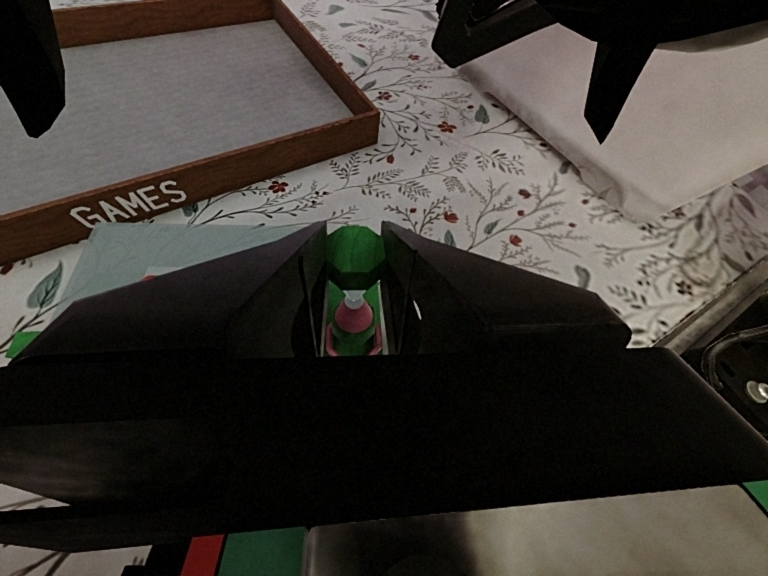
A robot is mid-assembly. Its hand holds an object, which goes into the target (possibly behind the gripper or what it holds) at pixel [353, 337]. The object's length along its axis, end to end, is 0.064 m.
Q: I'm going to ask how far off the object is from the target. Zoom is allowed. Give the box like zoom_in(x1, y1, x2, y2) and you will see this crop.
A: zoom_in(250, 240, 430, 420)
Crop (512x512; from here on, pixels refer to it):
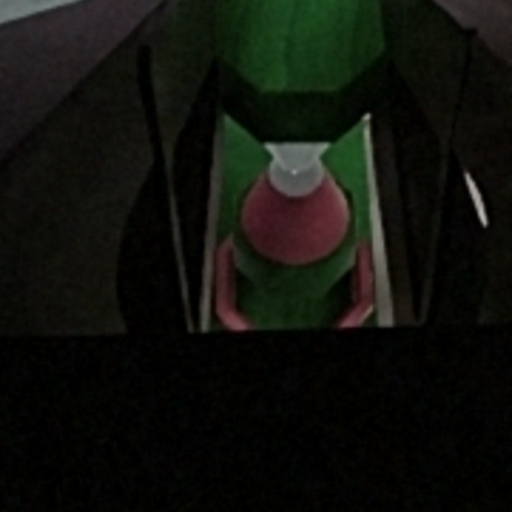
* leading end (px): (295, 244)
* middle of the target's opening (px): (294, 276)
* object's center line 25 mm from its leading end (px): (296, 179)
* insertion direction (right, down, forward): [-0.12, 0.42, 0.90]
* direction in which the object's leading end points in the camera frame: [-0.10, 0.55, 0.83]
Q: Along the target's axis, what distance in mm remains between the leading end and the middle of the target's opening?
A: Hard to tell when looking along the axis: probably 10 to 27 mm. A side view would settle it.
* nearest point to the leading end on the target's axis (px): (295, 256)
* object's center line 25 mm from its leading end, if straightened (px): (298, 199)
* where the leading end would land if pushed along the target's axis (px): (294, 265)
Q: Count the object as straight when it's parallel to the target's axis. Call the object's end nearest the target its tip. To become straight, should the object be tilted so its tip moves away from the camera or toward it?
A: It should be tilted so its tip moves away from the camera.
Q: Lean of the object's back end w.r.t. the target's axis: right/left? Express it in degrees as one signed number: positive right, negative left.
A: -1
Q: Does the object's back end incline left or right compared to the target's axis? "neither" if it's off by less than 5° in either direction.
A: neither
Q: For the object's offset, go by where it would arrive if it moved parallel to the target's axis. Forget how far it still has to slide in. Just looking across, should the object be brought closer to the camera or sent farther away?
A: closer
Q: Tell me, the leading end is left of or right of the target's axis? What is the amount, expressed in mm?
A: 0.1 mm left
